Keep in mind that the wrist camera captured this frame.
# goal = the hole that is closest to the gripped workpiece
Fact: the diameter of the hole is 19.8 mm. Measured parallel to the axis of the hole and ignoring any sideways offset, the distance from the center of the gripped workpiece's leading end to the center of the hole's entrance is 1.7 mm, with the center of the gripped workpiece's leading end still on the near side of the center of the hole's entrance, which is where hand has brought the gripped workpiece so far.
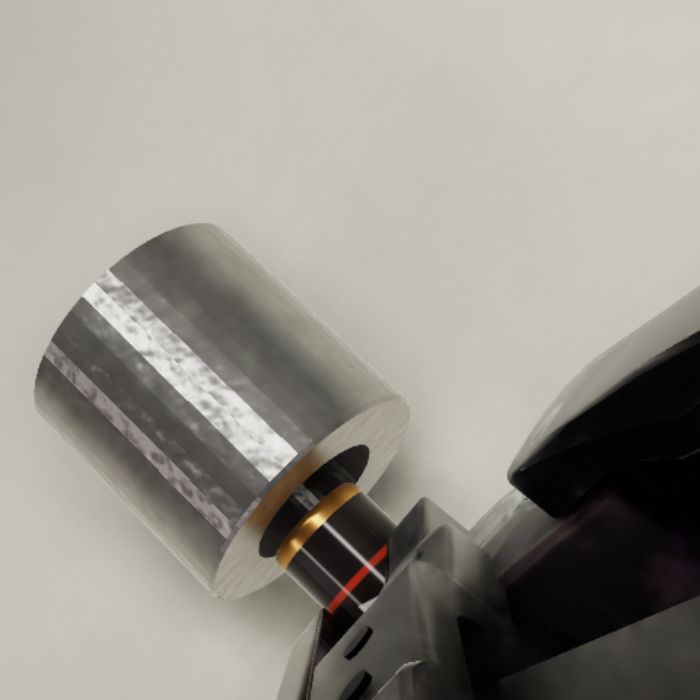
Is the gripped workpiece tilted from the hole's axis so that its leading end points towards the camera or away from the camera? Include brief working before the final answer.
If it were straight, the gripped workpiece would be seen about 75° from end-on
It's seen about 82° from end-on
Its back end leans 82 - 75 = 7° away from the camera, so its leading end points towards the camera
=> Towards

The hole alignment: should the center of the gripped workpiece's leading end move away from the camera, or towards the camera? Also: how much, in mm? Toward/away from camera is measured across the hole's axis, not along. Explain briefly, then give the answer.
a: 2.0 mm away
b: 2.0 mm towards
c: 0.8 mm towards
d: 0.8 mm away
Leading end at (311, 518), hole at (314, 502)
Gap along the axis ≈ 1.7 mm
Pushed straight in, it lands at (301, 509)
Its miss has a component of 4.3 px towards the camera
Scale that way ≈ 2.16 px/mm
Offset = 4.3 / 2.16 = 2.0 mm
=> a

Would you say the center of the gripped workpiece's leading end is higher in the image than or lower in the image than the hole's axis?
Lower
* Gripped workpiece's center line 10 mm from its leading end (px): (368, 574)
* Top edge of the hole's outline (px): (369, 446)
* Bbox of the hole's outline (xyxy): [258, 444, 369, 557]
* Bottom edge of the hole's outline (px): (260, 557)
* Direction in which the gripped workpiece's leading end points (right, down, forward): [-0.71, -0.69, 0.10]
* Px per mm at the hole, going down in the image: 7.8
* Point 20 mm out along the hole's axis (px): (425, 611)
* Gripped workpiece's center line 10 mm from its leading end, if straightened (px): (366, 573)
